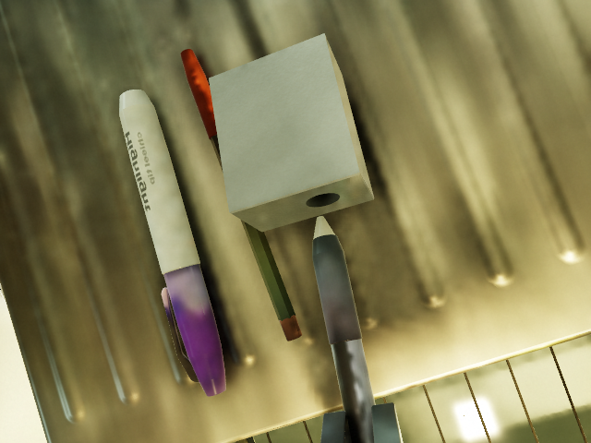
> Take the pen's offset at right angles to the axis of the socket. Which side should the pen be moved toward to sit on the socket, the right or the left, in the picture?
right
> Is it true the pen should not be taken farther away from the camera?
Yes
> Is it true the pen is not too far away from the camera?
No
